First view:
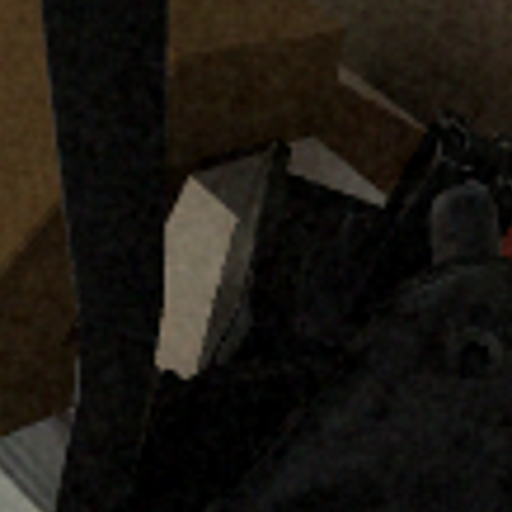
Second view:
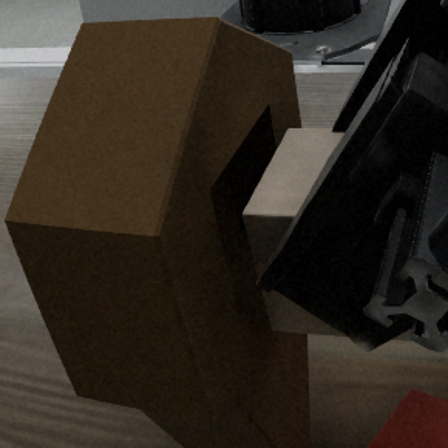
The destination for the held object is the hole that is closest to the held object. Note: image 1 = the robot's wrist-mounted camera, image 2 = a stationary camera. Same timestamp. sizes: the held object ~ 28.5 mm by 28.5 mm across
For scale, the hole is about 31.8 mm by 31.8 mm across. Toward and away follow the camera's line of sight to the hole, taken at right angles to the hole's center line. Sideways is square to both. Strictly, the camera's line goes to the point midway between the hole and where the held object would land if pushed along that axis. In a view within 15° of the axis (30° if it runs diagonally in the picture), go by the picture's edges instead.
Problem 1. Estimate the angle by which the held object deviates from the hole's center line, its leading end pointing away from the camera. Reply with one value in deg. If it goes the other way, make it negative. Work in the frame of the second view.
1

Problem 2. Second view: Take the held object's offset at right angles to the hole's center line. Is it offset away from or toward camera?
Away

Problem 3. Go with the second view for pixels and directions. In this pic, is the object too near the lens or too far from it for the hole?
Too far

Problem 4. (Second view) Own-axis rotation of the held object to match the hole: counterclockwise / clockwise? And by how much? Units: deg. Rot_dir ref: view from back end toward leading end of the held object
Clockwise, 3 degrees

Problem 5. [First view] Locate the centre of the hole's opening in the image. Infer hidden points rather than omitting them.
[173, 240]

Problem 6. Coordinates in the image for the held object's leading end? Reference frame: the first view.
[216, 229]

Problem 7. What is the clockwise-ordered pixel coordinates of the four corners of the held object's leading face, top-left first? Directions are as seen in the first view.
[188, 174], [312, 134], [239, 274], [116, 326]

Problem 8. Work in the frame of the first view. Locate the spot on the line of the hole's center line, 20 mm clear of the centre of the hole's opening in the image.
[272, 330]

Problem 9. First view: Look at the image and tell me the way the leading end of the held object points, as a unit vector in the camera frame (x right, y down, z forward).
[-0.69, -0.53, 0.49]

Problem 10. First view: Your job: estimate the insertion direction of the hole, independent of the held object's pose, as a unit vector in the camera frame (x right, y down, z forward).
[-0.71, -0.52, 0.48]

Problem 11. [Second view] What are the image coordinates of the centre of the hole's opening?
[255, 216]

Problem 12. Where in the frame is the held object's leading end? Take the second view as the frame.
[279, 228]

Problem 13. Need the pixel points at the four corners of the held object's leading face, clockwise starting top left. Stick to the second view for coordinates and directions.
[287, 127], [309, 238], [271, 331], [240, 213]

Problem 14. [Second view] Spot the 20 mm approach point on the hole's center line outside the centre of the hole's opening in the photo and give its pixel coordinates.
[360, 221]

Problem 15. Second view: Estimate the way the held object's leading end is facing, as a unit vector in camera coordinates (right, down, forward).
[-0.96, 0.01, 0.27]

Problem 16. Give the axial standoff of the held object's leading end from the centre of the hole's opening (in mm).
3.0 mm

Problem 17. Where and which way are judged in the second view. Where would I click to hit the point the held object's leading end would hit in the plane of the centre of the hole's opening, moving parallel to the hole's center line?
[265, 227]

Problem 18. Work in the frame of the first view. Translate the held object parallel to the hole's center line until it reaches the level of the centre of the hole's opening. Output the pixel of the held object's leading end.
[202, 217]
